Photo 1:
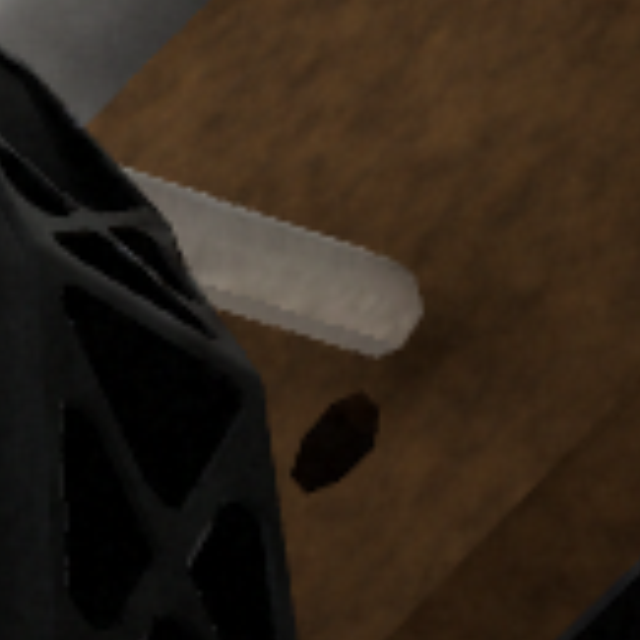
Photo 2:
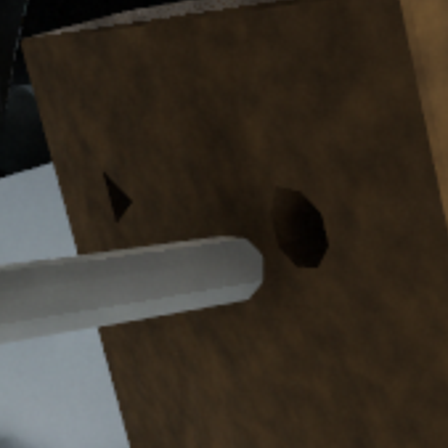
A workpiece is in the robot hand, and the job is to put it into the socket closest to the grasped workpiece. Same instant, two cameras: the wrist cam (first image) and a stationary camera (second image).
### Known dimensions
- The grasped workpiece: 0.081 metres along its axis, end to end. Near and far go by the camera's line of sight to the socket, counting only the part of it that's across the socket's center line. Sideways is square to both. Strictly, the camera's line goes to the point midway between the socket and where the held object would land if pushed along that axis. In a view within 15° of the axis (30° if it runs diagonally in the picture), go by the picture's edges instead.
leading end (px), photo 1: [386, 308]
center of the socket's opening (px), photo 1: [335, 442]
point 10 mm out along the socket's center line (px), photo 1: [247, 358]
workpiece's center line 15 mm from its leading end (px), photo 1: [245, 263]
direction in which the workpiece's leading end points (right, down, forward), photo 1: [0.69, 0.33, 0.65]
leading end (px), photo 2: [236, 269]
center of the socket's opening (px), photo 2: [298, 229]
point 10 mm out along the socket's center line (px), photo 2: [210, 268]
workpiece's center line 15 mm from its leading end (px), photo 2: [130, 284]
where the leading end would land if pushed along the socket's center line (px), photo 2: [252, 262]
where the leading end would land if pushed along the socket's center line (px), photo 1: [403, 324]

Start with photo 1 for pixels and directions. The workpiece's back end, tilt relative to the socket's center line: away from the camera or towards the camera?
towards

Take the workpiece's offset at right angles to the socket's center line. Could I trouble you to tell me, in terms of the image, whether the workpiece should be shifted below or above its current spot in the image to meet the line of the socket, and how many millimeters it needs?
Below, 9.4 mm

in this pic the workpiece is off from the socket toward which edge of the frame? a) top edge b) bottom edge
a

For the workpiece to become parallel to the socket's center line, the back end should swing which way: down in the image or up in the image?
up

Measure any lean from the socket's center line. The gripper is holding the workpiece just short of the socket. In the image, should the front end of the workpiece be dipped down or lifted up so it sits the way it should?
down

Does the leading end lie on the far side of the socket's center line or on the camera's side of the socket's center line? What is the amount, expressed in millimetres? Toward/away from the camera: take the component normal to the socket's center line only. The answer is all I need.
4.0 mm to the far side

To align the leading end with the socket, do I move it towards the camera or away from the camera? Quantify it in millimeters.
4.0 mm towards
